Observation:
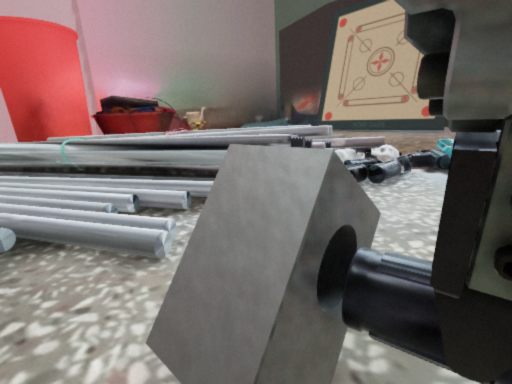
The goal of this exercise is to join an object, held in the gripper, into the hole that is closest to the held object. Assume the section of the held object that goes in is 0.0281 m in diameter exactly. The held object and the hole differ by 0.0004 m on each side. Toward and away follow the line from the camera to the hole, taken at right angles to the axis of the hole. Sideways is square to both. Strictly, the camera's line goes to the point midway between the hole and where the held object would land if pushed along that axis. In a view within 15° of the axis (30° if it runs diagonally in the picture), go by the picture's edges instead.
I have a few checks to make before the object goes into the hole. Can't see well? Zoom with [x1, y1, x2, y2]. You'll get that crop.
[260, 164, 480, 384]
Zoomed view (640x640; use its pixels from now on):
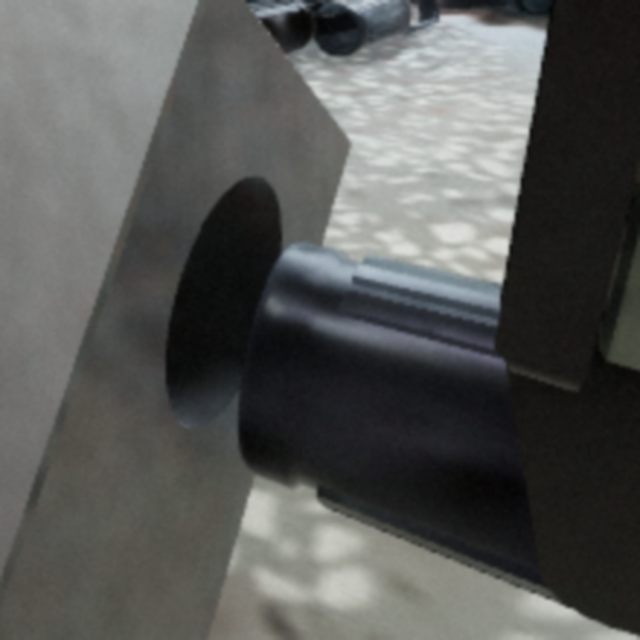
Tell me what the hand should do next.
Tilt the object's tail end 4° toward the bottom of the picture and 4° to the near side, pivoting on its leading end. Move the object 3.8 mm toward the top of the picture and 10.8 mm to the near side. Then slide it straight in.
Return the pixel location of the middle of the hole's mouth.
(230, 301)
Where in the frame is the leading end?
(278, 354)
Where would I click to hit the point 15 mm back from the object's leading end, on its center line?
(418, 398)
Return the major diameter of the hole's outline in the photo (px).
260 px
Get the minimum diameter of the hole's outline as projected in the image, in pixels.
97 px
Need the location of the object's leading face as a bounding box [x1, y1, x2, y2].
[236, 240, 312, 472]
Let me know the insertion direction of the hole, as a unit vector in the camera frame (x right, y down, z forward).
[-0.74, -0.15, 0.66]
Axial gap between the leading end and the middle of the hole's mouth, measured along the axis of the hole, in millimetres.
3.3 mm
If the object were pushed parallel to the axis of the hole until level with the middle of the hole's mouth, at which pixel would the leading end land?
(252, 344)
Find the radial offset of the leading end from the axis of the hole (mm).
11.4 mm
